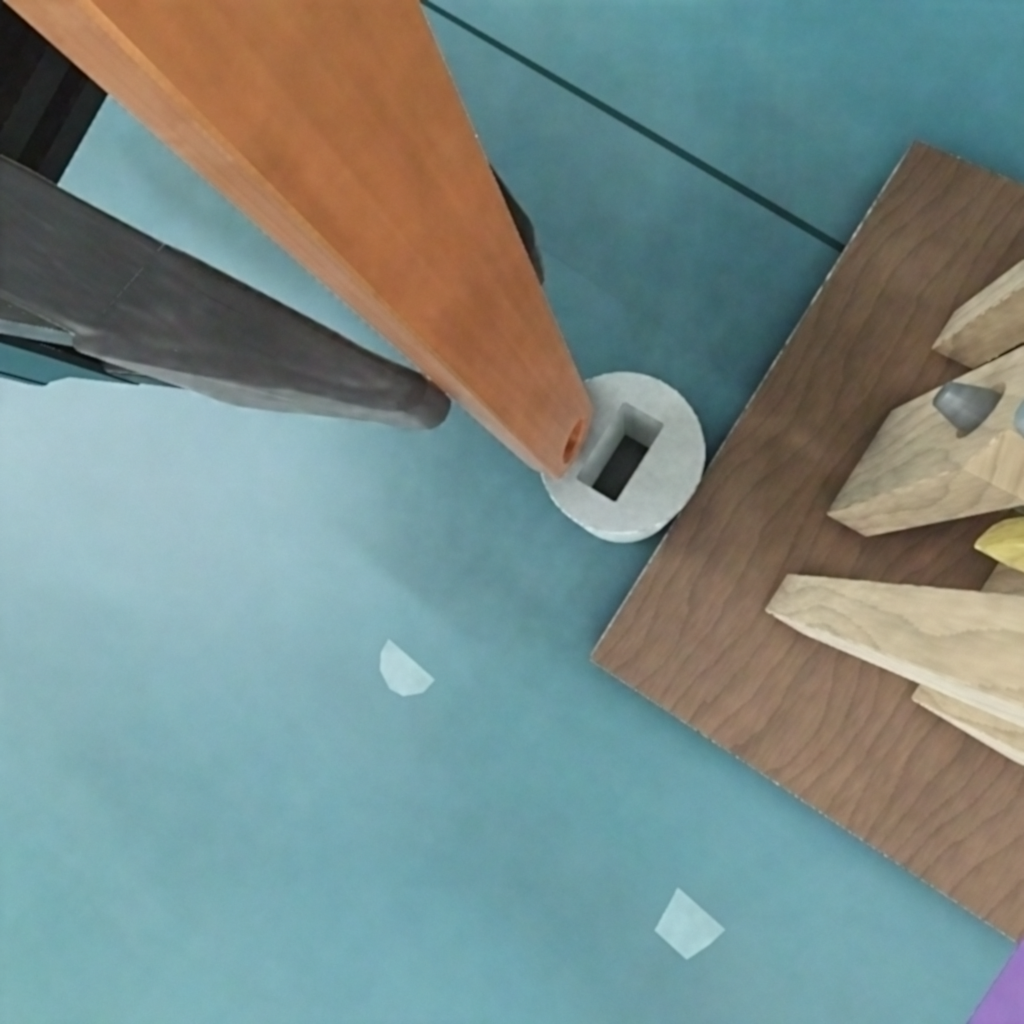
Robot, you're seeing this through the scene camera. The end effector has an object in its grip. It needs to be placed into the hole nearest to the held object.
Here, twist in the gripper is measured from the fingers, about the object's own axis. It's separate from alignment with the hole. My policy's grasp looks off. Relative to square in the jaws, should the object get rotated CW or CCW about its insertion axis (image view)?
CW
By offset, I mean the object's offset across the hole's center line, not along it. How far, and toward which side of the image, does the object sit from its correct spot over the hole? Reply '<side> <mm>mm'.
left 9.7mm
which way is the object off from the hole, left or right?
left
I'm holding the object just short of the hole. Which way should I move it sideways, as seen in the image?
Right.
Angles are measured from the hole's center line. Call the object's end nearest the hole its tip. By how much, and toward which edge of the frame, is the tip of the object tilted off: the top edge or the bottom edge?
3° toward the bottom edge
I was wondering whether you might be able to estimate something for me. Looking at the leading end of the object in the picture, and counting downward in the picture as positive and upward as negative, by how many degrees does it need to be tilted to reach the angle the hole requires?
-3°
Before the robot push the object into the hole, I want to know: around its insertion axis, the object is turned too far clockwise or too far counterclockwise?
Too far counterclockwise
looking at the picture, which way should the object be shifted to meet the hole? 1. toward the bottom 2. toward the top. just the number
1
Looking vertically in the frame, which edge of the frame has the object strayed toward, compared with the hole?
The top edge
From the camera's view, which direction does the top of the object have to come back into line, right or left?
Right
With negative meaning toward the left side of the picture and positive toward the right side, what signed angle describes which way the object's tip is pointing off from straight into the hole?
+4°
